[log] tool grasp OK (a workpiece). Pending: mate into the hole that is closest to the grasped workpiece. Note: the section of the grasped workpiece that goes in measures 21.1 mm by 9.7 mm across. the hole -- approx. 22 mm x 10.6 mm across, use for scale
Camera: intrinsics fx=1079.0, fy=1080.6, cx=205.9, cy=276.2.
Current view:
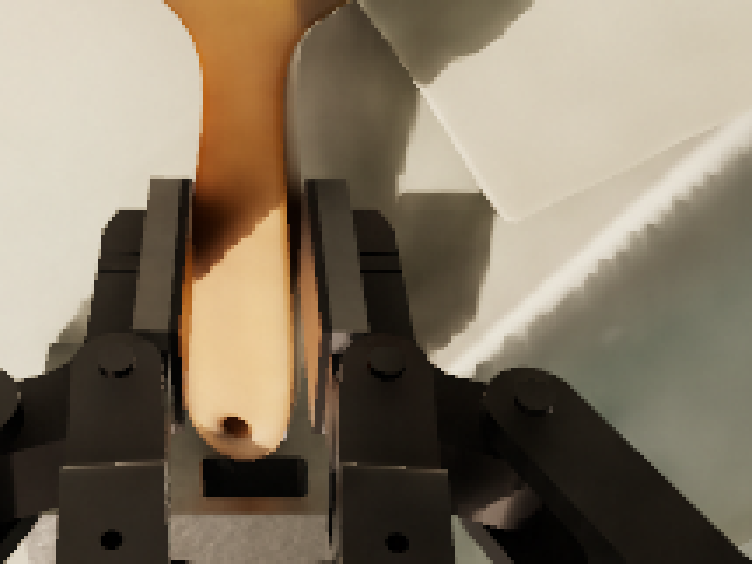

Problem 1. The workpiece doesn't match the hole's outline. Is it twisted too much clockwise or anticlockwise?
clockwise

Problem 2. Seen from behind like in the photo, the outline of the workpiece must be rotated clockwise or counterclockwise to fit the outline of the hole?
counterclockwise

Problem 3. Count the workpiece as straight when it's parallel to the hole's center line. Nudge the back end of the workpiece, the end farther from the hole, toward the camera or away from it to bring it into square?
Away from it

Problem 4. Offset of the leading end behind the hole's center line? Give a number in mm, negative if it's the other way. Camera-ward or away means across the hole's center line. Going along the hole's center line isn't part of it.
+7.5

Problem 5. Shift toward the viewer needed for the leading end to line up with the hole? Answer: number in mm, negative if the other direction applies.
+7.5

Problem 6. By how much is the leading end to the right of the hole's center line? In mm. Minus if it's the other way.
-2.3

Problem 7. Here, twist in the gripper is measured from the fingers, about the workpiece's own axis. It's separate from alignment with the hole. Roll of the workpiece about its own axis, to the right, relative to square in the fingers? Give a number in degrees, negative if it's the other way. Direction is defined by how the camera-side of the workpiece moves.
-14
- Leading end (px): (242, 444)
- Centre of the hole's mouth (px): (253, 477)
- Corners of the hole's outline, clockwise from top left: (199, 457), (306, 456), (309, 498), (198, 499)
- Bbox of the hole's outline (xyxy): [198, 456, 309, 499]
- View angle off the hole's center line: 38°
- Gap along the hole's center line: 1.1 mm
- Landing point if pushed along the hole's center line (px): (242, 448)
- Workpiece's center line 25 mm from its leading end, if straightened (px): (242, 359)
